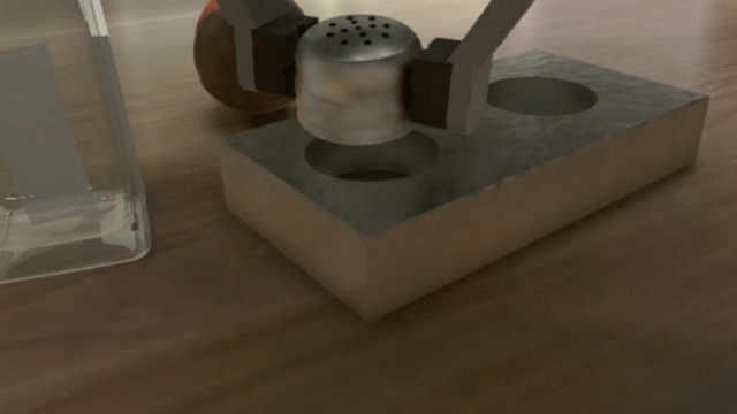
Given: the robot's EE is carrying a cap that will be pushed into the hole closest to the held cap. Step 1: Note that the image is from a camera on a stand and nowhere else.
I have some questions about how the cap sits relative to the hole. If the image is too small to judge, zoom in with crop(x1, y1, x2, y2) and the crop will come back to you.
crop(250, 0, 510, 260)
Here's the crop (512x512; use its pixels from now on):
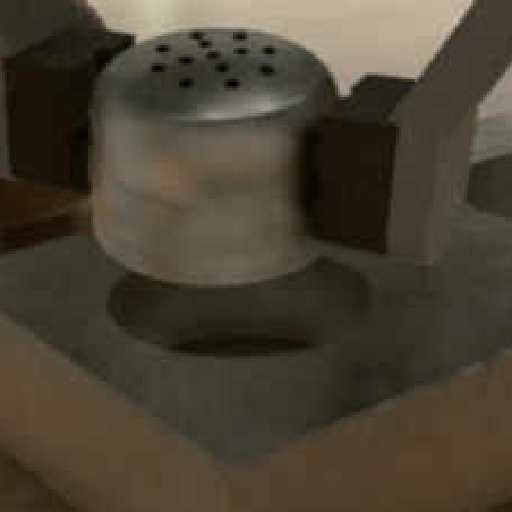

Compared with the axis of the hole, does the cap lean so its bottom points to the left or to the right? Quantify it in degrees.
0°

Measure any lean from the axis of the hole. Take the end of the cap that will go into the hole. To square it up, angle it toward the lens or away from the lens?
Toward the lens

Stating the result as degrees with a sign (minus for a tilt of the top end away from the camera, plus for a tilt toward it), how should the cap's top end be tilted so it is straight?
-10°

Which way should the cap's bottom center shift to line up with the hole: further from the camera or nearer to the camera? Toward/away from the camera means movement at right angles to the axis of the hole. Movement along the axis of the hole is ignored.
Nearer

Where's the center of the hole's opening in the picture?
(240, 296)

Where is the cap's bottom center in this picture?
(217, 216)

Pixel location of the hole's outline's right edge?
(374, 292)

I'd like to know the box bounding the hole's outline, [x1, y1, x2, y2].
[106, 246, 374, 357]

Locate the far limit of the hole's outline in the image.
(238, 246)

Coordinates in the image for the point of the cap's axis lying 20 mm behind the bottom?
(214, 74)

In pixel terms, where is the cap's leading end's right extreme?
(342, 213)

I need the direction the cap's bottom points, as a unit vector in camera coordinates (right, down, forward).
[0.02, 0.78, 0.63]

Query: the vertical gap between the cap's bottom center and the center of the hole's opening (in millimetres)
6.0 mm

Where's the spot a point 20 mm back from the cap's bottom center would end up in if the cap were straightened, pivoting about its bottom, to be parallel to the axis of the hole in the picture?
(212, 63)

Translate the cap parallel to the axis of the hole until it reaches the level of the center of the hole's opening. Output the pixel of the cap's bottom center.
(219, 258)

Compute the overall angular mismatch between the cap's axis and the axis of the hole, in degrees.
10°
